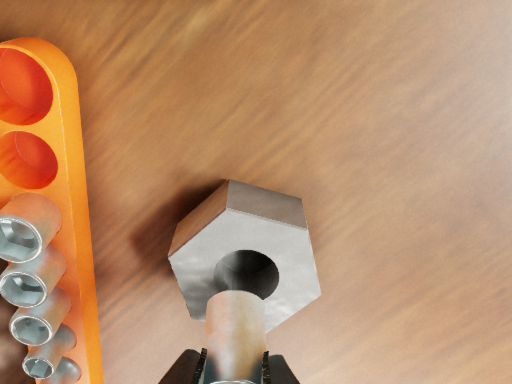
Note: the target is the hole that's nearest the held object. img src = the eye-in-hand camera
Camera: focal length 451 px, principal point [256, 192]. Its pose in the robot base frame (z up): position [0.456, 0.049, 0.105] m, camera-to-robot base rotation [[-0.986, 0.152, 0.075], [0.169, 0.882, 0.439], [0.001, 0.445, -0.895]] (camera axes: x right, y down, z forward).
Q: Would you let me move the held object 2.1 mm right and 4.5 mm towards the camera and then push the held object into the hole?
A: Not yet. Tilt the held object's back end 18° towards the camera, pivoting on its leading end. Then make that move, and push it straight in.
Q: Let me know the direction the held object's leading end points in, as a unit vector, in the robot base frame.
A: [-0.06, -0.30, -0.95]
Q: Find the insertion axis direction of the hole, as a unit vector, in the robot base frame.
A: [0.00, 0.00, -1.00]
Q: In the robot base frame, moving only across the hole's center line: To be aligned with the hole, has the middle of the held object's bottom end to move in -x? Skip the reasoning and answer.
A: Yes
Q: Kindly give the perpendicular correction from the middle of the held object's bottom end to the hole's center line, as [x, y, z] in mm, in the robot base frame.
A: [-3.0, -4.0, 0.0]
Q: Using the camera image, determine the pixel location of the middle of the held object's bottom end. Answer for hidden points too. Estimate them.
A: [236, 305]
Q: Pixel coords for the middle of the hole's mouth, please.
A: [246, 277]
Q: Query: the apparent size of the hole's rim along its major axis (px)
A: 66
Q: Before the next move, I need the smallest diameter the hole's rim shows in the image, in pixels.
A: 54
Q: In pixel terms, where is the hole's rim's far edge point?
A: [244, 303]
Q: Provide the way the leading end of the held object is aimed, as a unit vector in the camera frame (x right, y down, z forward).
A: [0.01, -0.70, 0.71]
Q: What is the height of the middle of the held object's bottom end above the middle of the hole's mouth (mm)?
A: 4.8
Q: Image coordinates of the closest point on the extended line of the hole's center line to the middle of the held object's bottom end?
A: [245, 290]
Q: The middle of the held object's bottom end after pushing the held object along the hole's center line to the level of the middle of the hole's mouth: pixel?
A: [236, 291]
